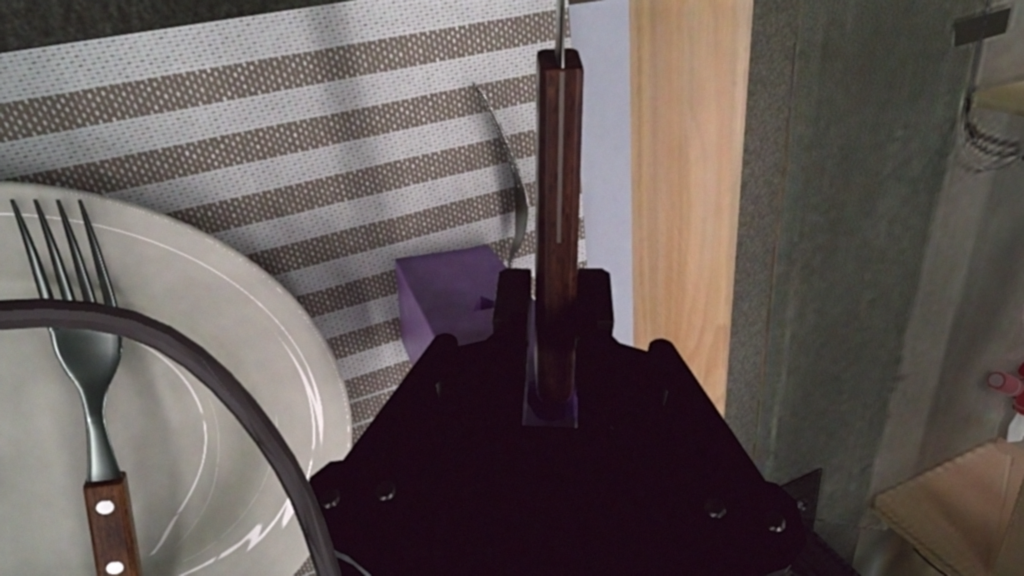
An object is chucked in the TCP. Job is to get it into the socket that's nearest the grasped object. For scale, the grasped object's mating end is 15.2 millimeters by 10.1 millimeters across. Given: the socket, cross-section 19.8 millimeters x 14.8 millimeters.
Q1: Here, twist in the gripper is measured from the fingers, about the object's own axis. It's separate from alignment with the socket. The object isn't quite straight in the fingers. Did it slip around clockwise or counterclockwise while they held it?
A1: It slipped around counterclockwise, 5 degrees.
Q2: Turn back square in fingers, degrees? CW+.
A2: +5°
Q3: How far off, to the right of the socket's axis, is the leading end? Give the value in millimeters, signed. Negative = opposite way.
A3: 0
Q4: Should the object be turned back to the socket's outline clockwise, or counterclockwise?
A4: counterclockwise
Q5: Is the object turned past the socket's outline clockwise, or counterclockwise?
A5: clockwise
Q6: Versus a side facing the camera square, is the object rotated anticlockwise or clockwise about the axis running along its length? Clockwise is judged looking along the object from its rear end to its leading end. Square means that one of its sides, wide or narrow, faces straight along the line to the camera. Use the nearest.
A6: anticlockwise
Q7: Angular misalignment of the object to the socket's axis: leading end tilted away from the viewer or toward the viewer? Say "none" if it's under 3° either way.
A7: away
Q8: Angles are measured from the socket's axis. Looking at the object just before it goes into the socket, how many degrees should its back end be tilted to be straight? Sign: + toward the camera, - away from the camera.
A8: -11°
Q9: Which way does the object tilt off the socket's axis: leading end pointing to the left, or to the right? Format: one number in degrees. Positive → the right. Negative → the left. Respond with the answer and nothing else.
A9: 0
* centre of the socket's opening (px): [551, 397]
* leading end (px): [553, 388]
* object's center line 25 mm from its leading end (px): [554, 321]
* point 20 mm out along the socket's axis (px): [553, 338]
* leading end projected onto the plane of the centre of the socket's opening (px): [552, 398]
